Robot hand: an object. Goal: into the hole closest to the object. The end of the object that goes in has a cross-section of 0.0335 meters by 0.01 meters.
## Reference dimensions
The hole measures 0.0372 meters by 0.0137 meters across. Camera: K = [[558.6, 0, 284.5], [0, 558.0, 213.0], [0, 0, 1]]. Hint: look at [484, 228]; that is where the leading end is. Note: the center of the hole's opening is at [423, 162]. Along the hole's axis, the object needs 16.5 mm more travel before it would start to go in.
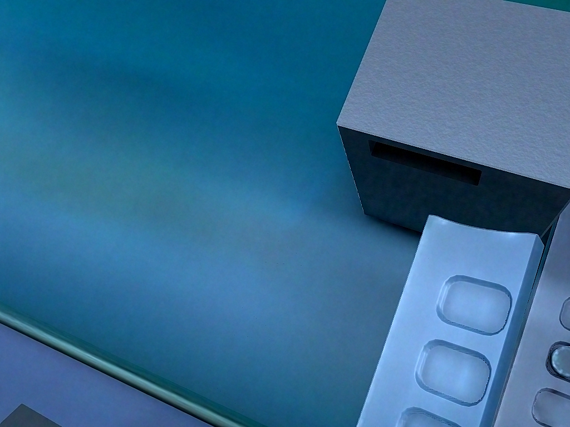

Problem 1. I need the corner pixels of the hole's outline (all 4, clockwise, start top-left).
[367, 139], [482, 170], [477, 186], [371, 155]
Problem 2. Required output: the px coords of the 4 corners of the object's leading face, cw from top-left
[428, 213], [538, 233], [545, 245], [438, 224]
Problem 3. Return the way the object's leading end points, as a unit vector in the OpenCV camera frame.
[0.36, -0.91, 0.19]
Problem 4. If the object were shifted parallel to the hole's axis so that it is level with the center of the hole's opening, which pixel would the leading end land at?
[500, 180]
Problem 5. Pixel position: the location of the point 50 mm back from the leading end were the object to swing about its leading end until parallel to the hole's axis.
[431, 387]
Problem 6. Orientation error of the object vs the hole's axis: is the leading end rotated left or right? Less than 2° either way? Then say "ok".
ok
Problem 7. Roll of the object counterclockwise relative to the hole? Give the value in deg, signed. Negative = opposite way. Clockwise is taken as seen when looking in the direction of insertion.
21
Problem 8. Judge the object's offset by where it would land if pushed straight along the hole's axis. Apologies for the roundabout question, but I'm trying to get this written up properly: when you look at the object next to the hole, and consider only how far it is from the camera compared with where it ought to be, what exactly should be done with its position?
Move it farther from the camera
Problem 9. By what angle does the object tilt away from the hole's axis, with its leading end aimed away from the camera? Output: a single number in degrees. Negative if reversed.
-1
